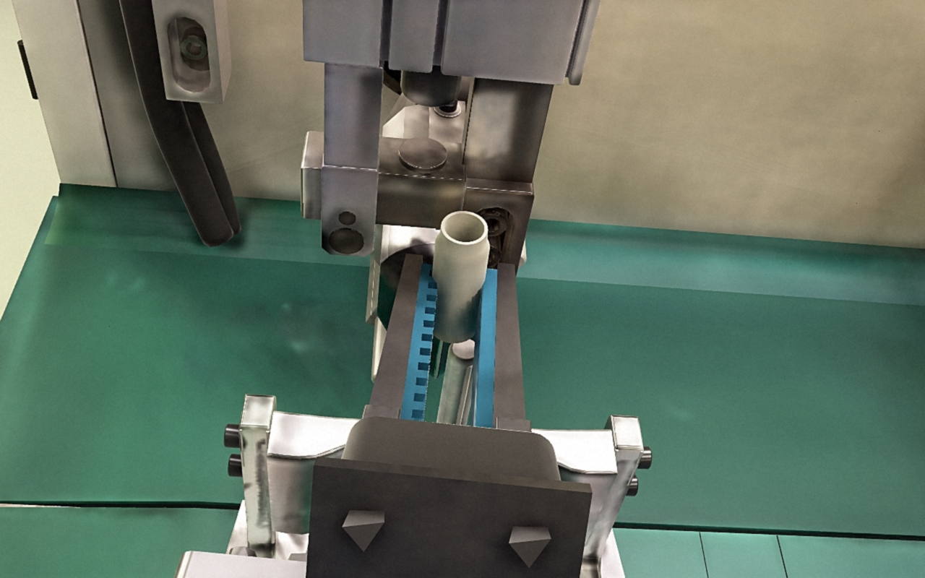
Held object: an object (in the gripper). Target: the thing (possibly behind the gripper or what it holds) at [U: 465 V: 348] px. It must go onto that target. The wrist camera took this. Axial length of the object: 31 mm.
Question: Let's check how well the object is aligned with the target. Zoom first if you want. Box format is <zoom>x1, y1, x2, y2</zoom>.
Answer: <zoom>360, 210, 530, 380</zoom>
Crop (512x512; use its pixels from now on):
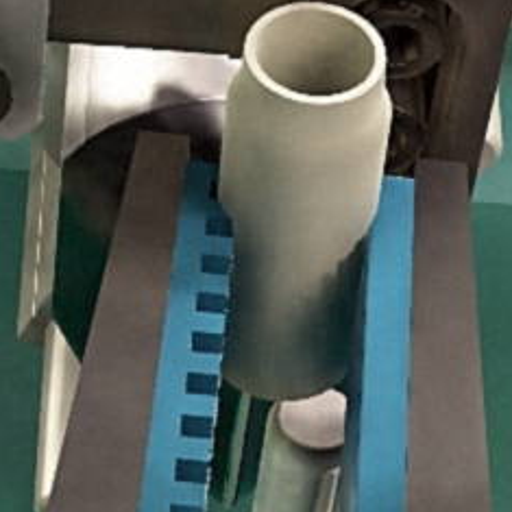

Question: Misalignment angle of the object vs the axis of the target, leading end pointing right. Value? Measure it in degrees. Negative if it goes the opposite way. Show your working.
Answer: Leading end at (280, 346)
30 mm back along its center line: (314, 57)
If it were straight, that would be at (329, 51)
The difference has a component of 13.2 px left
At about 15.39 px/mm, that's 13.2 / 15.39 = 0.9 mm
Its back end leans asin(0.9 / 30) = 2° that way, so its leading end points right
Answer: +2

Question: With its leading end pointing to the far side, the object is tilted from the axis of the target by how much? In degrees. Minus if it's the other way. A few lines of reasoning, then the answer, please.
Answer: Leading end at (280, 346)
30 mm back along its center line: (314, 57)
If it were straight, that would be at (329, 51)
The difference has a component of 8.7 px to the near side
At about 10.64 px/mm, that's 8.7 / 10.64 = 0.8 mm
Its back end leans asin(0.8 / 30) = 2° that way, so its leading end points to the far side
Answer: +2

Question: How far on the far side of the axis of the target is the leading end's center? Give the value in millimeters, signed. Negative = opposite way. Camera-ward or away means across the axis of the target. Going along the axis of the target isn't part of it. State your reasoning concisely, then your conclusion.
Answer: Leading end at (280, 346), target at (318, 416)
Gap along the axis ≈ 5.6 mm
Pushed straight on, it lands at (272, 393)
Its miss has a component of 14.2 px to the far side
Scale that way ≈ 10.45 px/mm
Offset = 14.2 / 10.45 = 1.4 mm
Answer: +1.4

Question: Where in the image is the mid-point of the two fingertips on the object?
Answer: (291, 249)

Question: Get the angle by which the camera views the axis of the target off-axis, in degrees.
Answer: 39

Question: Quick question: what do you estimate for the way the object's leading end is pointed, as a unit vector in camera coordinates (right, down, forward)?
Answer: [-0.08, 0.65, 0.75]
